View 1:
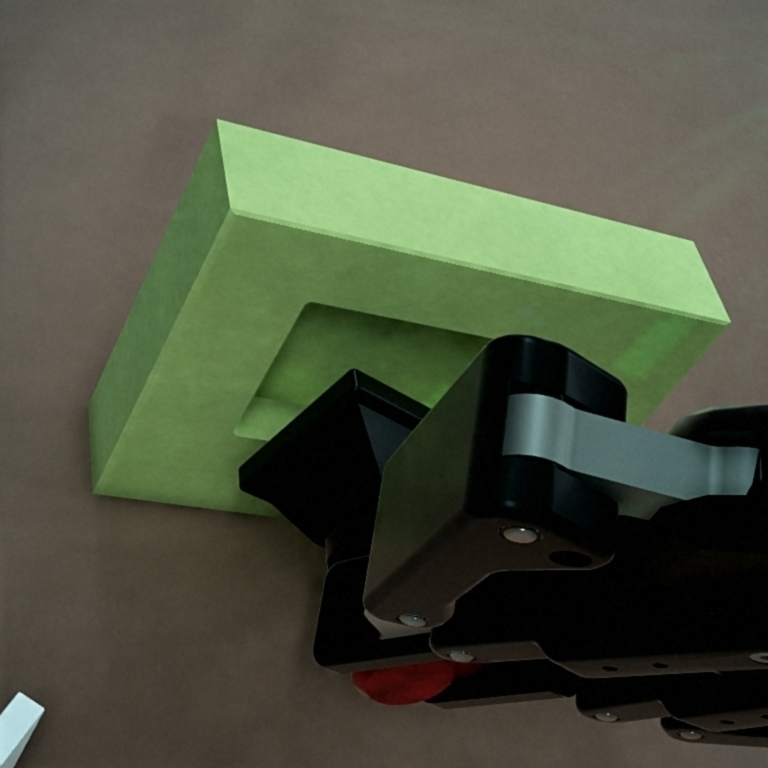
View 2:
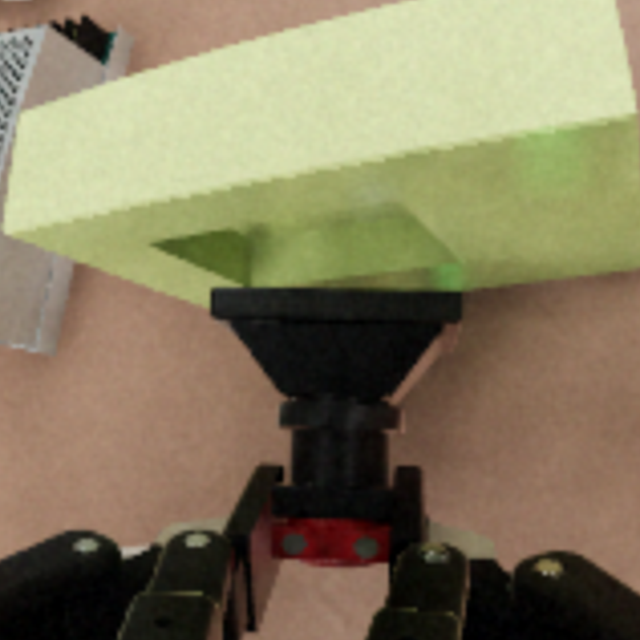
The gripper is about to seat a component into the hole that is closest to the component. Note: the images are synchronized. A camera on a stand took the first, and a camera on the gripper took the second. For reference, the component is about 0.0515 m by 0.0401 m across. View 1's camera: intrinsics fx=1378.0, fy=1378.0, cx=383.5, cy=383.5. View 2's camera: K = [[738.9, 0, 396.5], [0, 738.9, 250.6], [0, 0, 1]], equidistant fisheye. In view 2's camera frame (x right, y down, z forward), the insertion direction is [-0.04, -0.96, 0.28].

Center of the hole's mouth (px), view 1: [382, 391]
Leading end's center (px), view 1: [378, 459]
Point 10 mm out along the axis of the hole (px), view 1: [389, 425]
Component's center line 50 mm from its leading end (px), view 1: [412, 645]
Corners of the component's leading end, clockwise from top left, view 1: [235, 467], [352, 363], [517, 451], [401, 541]
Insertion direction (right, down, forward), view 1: [-0.17, -0.75, 0.64]
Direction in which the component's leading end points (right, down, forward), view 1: [-0.14, -0.72, 0.68]
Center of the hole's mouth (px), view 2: [310, 253]
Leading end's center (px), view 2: [343, 307]
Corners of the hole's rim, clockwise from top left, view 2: [144, 243], [399, 200], [462, 262], [250, 289]
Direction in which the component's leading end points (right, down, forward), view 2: [0.02, -0.96, 0.29]
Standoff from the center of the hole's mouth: 10 mm
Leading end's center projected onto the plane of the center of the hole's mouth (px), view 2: [343, 264]
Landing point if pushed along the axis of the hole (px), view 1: [371, 425]

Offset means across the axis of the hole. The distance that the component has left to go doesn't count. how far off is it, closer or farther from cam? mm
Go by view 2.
farther, 9 mm

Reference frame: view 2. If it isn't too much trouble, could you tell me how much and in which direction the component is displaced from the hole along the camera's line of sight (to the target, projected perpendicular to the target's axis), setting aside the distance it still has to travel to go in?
9 mm away from the camera

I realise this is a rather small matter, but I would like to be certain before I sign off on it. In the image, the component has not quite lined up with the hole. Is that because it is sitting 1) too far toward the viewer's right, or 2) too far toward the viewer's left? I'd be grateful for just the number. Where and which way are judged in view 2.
1

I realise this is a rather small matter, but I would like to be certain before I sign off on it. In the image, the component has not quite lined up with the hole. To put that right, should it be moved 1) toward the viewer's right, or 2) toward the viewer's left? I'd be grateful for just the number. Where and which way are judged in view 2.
2

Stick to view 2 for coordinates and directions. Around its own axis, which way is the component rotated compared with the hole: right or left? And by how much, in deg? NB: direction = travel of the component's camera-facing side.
Right, 17°

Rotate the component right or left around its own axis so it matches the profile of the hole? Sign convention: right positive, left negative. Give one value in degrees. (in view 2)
-17

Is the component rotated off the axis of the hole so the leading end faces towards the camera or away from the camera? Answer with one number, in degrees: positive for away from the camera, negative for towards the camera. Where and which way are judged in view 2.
0

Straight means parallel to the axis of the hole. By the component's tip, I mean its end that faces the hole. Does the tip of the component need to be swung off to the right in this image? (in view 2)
No.

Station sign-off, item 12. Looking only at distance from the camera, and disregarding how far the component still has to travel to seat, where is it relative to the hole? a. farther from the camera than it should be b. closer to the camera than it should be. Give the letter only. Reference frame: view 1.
a
